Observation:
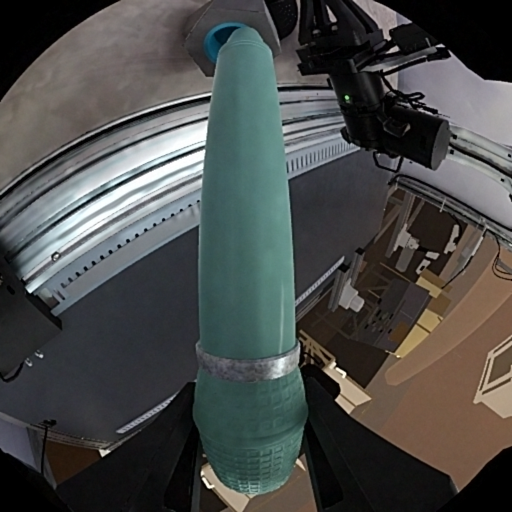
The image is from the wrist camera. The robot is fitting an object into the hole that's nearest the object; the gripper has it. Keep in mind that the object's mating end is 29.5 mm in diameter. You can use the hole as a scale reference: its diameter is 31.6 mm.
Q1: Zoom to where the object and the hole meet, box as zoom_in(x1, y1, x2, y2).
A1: zoom_in(110, 0, 300, 190)
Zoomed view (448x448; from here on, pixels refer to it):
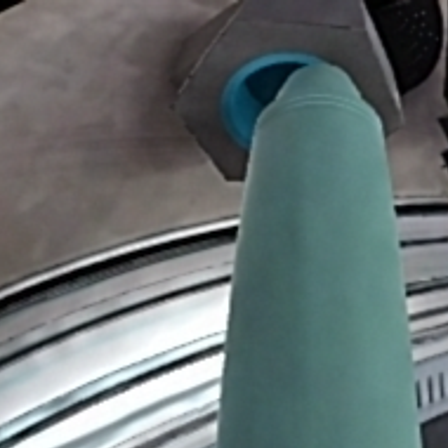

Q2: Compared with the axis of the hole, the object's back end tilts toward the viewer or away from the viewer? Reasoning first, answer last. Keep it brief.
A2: If it were straight, the object would be seen about 21° from end-on
It's seen about 29° from end-on
Its back end leans 29 - 21 = 8° away from the viewer, so its leading end points toward the viewer
Answer: Away

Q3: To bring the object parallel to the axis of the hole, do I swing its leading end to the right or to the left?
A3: Right

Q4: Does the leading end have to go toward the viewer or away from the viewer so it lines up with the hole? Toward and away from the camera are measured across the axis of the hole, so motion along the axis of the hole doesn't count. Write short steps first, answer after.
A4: Leading end at (318, 86), hole at (287, 108)
Gap along the axis ≈ 3.0 mm
Pushed straight in, it lands at (319, 83)
Its miss has a component of 27.9 px toward the viewer
Scale that way ≈ 2.96 px/mm
Offset = 27.9 / 2.96 = 9.4 mm
Answer: Away
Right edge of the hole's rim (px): (345, 114)
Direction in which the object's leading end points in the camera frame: [-0.02, -1.00, 0.08]
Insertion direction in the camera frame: [-0.01, -0.98, 0.21]
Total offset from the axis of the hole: 12.0 mm
